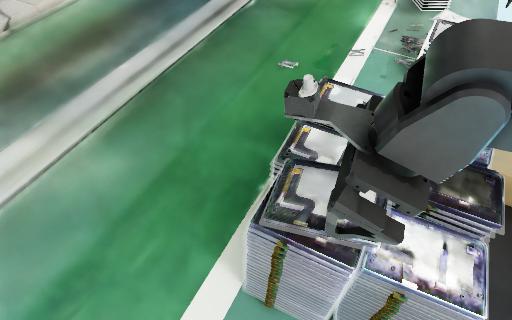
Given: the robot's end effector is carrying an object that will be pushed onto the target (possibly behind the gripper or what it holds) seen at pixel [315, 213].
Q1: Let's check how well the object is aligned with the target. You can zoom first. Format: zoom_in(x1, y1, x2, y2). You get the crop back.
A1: zoom_in(180, 40, 460, 320)
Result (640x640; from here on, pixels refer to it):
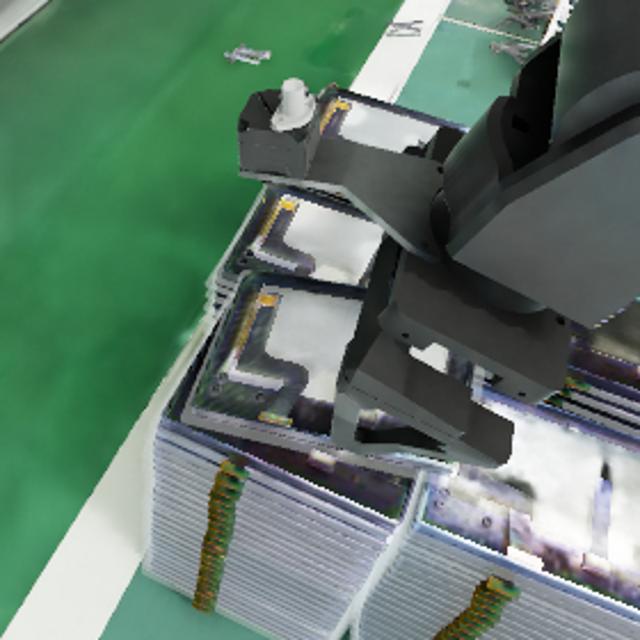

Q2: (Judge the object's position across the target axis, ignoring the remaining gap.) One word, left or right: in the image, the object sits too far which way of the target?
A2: right

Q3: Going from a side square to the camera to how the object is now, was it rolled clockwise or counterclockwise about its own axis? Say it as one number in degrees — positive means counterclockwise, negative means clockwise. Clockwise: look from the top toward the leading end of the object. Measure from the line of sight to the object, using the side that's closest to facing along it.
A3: -14

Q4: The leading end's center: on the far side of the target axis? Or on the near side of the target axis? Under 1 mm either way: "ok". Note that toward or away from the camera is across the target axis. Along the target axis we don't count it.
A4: far side

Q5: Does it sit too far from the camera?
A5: Yes.

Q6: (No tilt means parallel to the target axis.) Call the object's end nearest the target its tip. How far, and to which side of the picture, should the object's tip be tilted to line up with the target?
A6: 10° to the left

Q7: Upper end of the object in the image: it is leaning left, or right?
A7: left

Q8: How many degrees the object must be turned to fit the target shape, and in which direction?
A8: 6° clockwise

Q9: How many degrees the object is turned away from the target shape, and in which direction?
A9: 6° counterclockwise

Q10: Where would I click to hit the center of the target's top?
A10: x=309, y=395

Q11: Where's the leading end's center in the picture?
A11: x=339, y=365

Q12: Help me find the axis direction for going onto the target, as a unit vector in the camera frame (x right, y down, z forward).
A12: [-0.02, 0.67, 0.74]

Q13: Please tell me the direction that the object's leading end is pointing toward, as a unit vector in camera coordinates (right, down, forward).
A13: [0.16, 0.67, 0.72]

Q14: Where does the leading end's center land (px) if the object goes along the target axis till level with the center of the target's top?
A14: x=332, y=386
